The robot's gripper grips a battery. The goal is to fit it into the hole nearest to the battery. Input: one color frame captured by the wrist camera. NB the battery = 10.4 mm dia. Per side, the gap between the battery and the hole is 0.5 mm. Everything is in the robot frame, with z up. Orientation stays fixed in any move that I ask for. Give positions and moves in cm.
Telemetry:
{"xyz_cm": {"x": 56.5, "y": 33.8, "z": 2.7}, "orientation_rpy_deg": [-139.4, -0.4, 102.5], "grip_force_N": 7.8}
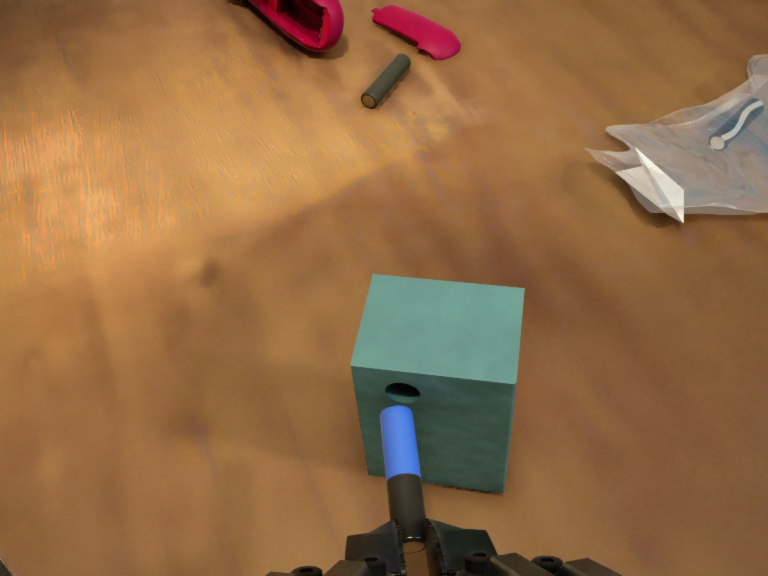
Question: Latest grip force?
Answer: 7.8 N
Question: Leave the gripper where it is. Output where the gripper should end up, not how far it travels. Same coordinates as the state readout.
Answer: {"x": 56.5, "y": 33.8, "z": 2.7}
